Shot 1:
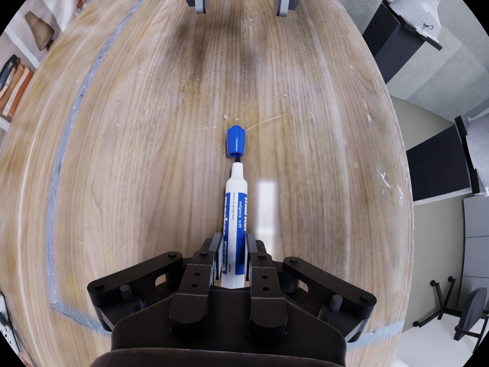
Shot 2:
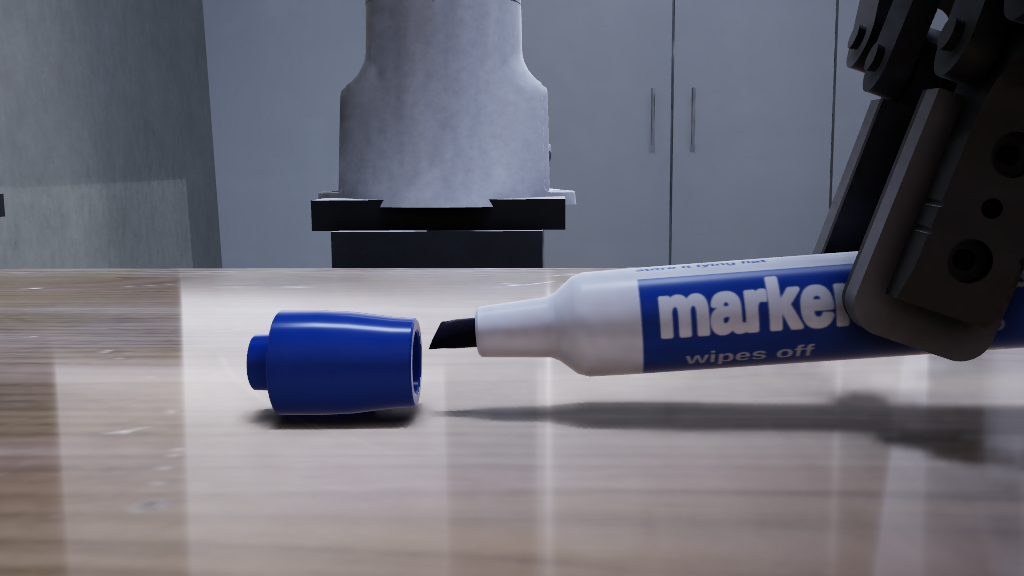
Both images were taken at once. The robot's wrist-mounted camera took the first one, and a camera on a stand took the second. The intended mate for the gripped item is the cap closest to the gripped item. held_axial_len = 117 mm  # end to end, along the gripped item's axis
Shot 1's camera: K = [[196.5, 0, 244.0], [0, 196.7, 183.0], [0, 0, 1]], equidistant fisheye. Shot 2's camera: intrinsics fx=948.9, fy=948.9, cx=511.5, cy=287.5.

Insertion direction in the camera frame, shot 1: [0.01, -0.98, 0.22]
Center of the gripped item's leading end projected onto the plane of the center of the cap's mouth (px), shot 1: (237, 153)
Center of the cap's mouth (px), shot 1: (235, 154)
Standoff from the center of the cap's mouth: 1.9 mm
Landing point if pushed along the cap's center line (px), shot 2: (417, 340)
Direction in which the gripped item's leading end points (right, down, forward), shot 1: [0.03, -0.96, 0.29]
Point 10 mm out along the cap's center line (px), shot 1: (235, 165)
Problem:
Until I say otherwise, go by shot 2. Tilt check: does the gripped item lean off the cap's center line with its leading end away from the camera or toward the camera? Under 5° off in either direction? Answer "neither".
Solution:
neither
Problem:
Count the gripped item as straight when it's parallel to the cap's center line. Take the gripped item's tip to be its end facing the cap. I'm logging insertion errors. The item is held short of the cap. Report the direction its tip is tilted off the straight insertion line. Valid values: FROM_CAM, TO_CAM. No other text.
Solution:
FROM_CAM
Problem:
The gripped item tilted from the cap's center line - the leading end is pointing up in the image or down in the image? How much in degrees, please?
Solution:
Down, 4°
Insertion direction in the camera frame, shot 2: [-1.00, 0.00, 0.03]
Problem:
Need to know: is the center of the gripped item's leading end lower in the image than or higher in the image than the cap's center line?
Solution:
Higher
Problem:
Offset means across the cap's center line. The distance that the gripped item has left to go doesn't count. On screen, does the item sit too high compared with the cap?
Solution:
Yes
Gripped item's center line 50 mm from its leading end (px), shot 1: (234, 211)
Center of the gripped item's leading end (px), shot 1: (237, 155)
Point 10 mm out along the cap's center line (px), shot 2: (474, 362)
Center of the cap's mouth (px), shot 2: (416, 362)
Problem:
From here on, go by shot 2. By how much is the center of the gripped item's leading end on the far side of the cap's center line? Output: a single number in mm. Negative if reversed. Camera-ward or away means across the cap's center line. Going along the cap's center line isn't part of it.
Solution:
1.1
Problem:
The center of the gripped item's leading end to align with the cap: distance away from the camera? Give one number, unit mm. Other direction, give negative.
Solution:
-1.1
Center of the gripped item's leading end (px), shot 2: (428, 340)
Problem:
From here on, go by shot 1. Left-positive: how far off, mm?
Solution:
-1.8 mm
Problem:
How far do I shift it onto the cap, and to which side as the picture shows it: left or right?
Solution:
1.8 mm to the left
